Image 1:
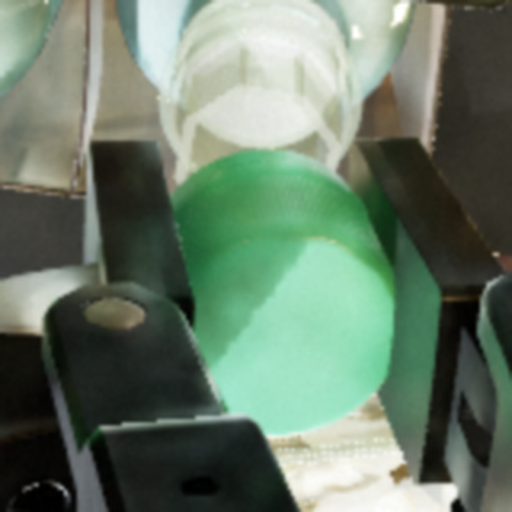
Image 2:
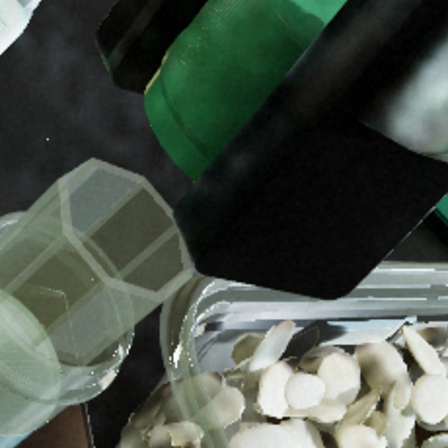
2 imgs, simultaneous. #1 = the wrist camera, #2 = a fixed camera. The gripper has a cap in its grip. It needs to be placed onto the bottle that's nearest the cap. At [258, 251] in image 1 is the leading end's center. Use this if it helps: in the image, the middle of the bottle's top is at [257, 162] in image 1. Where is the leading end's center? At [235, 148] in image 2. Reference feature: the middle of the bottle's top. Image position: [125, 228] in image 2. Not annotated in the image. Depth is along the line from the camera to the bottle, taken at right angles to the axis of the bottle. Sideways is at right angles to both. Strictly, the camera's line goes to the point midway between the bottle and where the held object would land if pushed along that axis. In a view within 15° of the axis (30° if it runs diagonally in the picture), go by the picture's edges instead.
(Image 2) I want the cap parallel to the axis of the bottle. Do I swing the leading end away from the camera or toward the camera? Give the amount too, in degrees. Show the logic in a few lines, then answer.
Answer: Leading end at [235, 148]
10 mm back along its center line: [289, 84]
If it were straight, that would be at [295, 95]
The difference has a component of 4.2 px away from the camera
At about 4.69 px/mm, that's 4.2 / 4.69 = 0.9 mm
Its back end leans asin(0.9 / 10) = 5° that way, so its leading end points toward the camera
So: away, 5°

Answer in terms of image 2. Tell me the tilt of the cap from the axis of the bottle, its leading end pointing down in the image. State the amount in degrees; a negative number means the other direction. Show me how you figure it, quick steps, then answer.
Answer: Leading end at [235, 148]
10 mm back along its center line: [289, 84]
If it were straight, that would be at [295, 95]
The difference has a component of 12.2 px up in the image
At about 9.3 px/mm, that's 12.2 / 9.3 = 1.3 mm
Its back end leans asin(1.3 / 10) = 7° that way, so its leading end points down in the image
So: +7

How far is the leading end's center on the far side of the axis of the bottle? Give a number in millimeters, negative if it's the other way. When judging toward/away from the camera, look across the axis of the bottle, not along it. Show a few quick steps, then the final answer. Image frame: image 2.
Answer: Image 2: leading end at [235, 148], bottle at [125, 228]
Image 1: leading end at [258, 251], bottle at [257, 162]
Let g be the gap along the axis, d the offset away from image 2's camera, and s the offset downward in image 2
s ≈ 1.6 mm
In image 2 it looks 15.1 mm out along the axis: 0.78 g + 0.62 d = 15.1
In image 1 it looks 0.7 mm across the axis (right is positive): 0.65 d - 0.76 s = 0.7
Solving: g = 17.0 mm, d = 2.9 mm
So: +2.9
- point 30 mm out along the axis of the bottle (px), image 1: [250, 280]
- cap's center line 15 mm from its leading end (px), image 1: [278, 316]
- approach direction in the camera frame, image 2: [-0.55, 0.51, 0.66]
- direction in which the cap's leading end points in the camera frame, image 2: [-0.50, 0.64, 0.59]
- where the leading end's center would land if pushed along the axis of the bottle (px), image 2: [145, 228]
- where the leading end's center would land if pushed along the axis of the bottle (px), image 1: [262, 186]

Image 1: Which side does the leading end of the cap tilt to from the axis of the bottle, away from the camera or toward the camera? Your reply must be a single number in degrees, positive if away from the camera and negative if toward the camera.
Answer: +1
